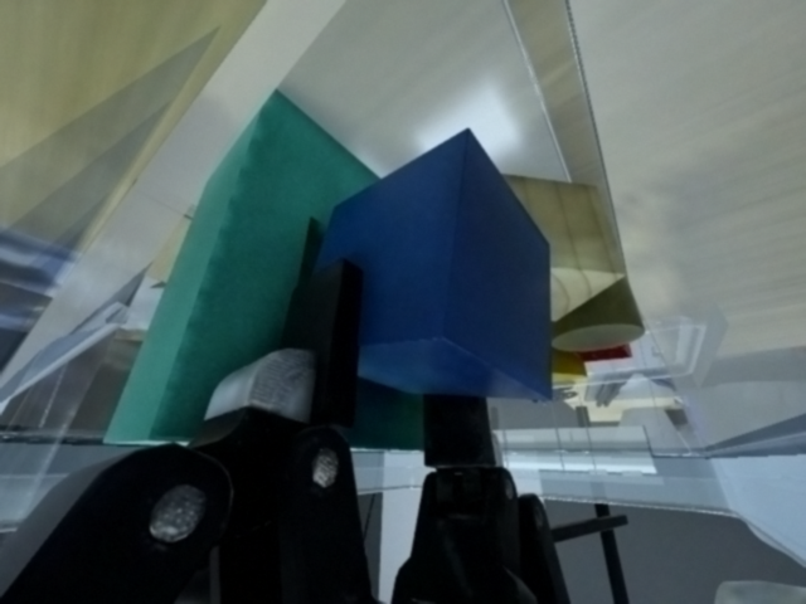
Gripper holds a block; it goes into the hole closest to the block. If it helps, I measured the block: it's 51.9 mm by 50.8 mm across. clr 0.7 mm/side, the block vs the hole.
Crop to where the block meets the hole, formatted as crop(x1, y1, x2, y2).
crop(170, 90, 600, 520)
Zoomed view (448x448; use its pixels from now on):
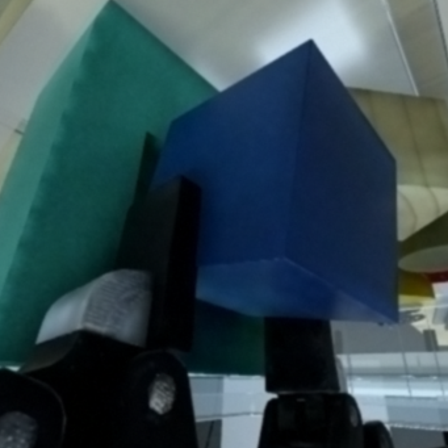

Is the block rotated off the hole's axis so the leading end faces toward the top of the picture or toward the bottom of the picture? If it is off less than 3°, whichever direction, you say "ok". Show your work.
Leading end at (212, 224)
50 mm back along its center line: (351, 194)
If it were straight, that would be at (350, 170)
The difference has a component of 22.2 px toward the bottom of the picture
At about 4.05 px/mm, that's 22.2 / 4.05 = 5.5 mm
Its back end leans asin(5.5 / 50) = 6° that way, so its leading end points toward the top of the picture
Answer: Up

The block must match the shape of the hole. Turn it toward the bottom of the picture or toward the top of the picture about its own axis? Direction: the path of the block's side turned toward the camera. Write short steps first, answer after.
Across its leading end, its midline runs from (195, 298) to (226, 162)
Matched to the hole, that would run from (199, 299) to (223, 160)
So it's rolled about 4° toward the top of the picture
Answer: Down

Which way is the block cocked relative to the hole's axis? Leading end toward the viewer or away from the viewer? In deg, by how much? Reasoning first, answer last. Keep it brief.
If it were straight, the block would be seen about 48° from end-on
It's seen about 43° from end-on
Its back end leans 48 - 43 = 5° toward the viewer, so its leading end points away from the viewer
Answer: Away, 5°

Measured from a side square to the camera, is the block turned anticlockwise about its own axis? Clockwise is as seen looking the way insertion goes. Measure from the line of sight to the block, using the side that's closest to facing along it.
No

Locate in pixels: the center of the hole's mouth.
(199, 227)

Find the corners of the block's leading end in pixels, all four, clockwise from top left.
(170, 120), (268, 193), (249, 315), (121, 273)

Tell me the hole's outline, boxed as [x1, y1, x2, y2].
[117, 130, 248, 314]

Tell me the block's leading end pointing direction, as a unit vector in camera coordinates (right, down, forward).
[-0.74, 0.15, 0.66]

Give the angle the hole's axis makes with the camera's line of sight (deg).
46°

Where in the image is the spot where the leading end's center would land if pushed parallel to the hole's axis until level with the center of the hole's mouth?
(199, 228)
